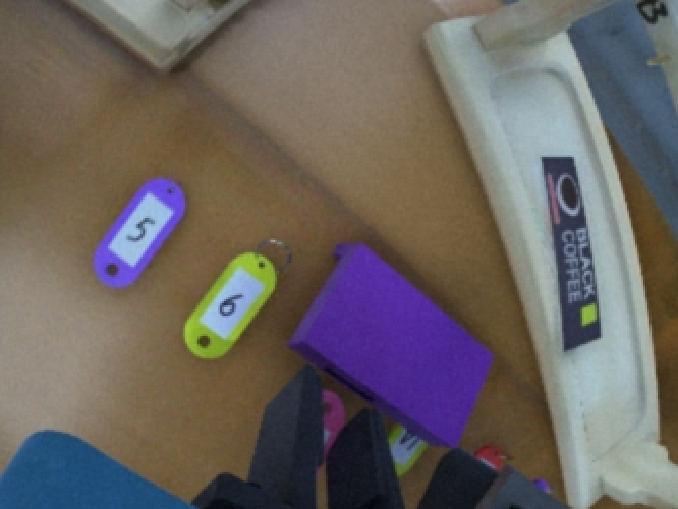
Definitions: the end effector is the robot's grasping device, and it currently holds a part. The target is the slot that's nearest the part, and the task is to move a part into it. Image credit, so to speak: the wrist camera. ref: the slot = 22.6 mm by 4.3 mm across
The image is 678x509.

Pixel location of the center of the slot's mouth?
(349, 385)
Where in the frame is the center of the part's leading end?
(332, 392)
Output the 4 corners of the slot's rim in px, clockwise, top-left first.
(323, 368), (328, 367), (375, 401), (369, 401)
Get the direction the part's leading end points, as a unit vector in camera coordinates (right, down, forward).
[0.48, -0.82, 0.31]
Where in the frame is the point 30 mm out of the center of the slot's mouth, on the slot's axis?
(310, 457)
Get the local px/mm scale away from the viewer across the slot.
0.8
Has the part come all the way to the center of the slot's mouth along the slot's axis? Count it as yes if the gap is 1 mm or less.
No
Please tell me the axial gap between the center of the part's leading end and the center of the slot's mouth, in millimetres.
6.5 mm
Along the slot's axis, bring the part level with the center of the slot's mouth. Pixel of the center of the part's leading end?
(341, 377)
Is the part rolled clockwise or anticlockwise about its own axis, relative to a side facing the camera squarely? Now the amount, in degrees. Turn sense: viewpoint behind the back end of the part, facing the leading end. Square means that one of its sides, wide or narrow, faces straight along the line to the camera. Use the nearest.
Clockwise, 34°
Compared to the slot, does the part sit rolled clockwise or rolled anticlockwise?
Clockwise
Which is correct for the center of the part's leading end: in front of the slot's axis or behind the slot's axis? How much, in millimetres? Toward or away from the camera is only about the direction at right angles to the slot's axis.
Can't tell exactly from this view: somewhere between 13.0 mm in front and 1.0 mm in front. I'd look again from closer, or from another side.
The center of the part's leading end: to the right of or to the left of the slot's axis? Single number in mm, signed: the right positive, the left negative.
-4.0
